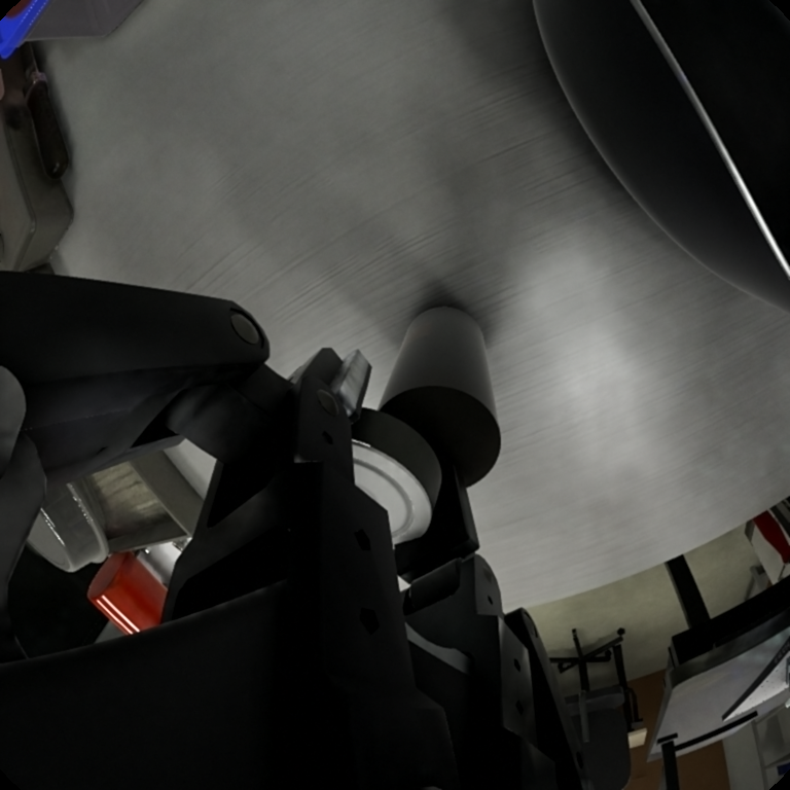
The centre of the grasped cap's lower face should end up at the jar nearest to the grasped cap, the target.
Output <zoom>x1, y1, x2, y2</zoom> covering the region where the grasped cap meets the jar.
<zoom>160, 220, 570, 630</zoom>
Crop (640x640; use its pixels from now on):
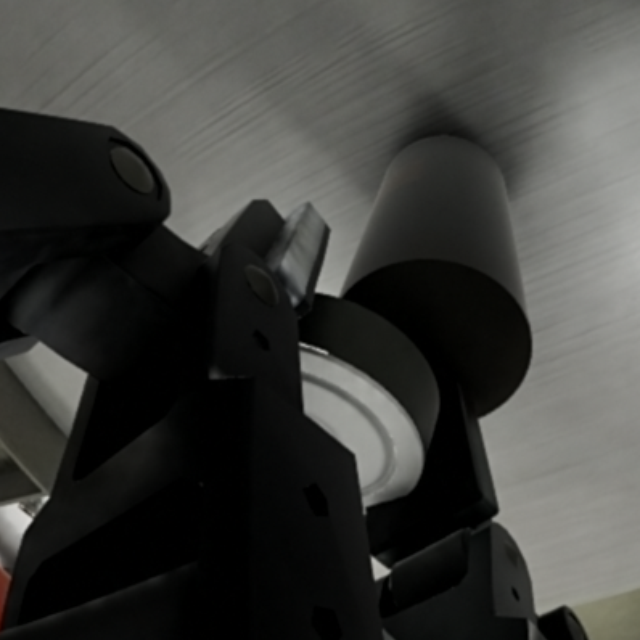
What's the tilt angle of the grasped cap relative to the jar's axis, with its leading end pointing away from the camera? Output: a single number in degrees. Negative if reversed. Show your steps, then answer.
If it were straight, the grasped cap would be seen about 41° from end-on
It's seen about 49° from end-on
Its rear end leans 49 - 41 = 8° further from the camera, so its leading end points nearer to the camera
Answer: -8
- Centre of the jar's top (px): [428, 352]
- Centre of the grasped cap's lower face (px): [324, 385]
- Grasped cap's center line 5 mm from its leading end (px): [315, 405]
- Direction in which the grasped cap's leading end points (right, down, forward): [0.27, -0.55, 0.79]
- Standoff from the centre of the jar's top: 15.0 mm
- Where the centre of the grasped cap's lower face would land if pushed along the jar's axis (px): [340, 338]
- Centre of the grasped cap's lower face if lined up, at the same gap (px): [422, 401]
